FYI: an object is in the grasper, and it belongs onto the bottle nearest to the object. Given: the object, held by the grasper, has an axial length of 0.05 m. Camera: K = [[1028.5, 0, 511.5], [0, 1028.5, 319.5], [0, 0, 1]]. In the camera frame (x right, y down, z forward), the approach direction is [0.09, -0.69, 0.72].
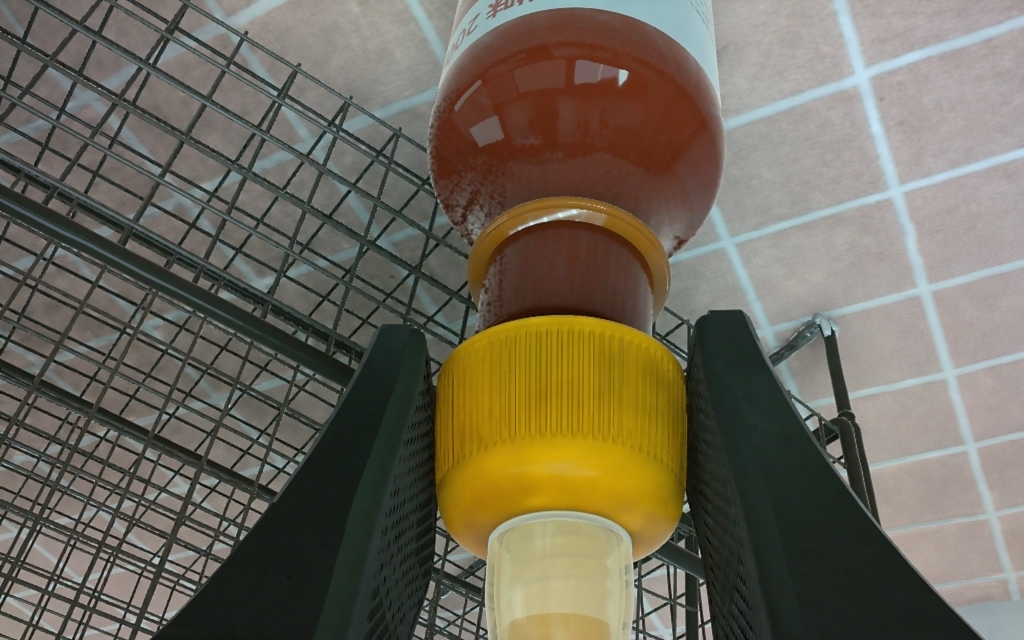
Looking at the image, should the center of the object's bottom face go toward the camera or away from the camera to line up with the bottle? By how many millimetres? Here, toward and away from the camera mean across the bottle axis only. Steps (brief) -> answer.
Leading end at [560, 388], bottle at [559, 370]
Gap along the axis ≈ 5.0 mm
Pushed straight on, it lands at [562, 360]
Its miss has a component of 10.1 px toward the camera
Scale that way ≈ 5.09 px/mm
Offset = 10.1 / 5.09 = 2.0 mm
Final answer: away, 2.0 mm
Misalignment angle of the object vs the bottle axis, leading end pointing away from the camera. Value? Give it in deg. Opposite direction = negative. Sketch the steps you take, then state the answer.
Leading end at [560, 388]
30 mm back along its center line: [562, 609]
If it were straight, that would be at [545, 589]
The difference has a component of 21.3 px away from the camera
At about 4.73 px/mm, that's 21.3 / 4.73 = 4.5 mm
Its rear end leans asin(4.5 / 30) = 9° that way, so its leading end points toward the camera
Final answer: -9
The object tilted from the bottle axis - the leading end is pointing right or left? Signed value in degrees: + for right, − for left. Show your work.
Leading end at [560, 388]
30 mm back along its center line: [562, 609]
If it were straight, that would be at [545, 589]
The difference has a component of 18.2 px right
At about 8.96 px/mm, that's 18.2 / 8.96 = 2.0 mm
Its rear end leans asin(2.0 / 30) = 4° that way, so its leading end points left
Final answer: -4
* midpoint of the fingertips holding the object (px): [560, 379]
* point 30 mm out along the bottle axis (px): [545, 560]
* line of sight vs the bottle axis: 47 degrees
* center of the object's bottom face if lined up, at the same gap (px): [557, 398]
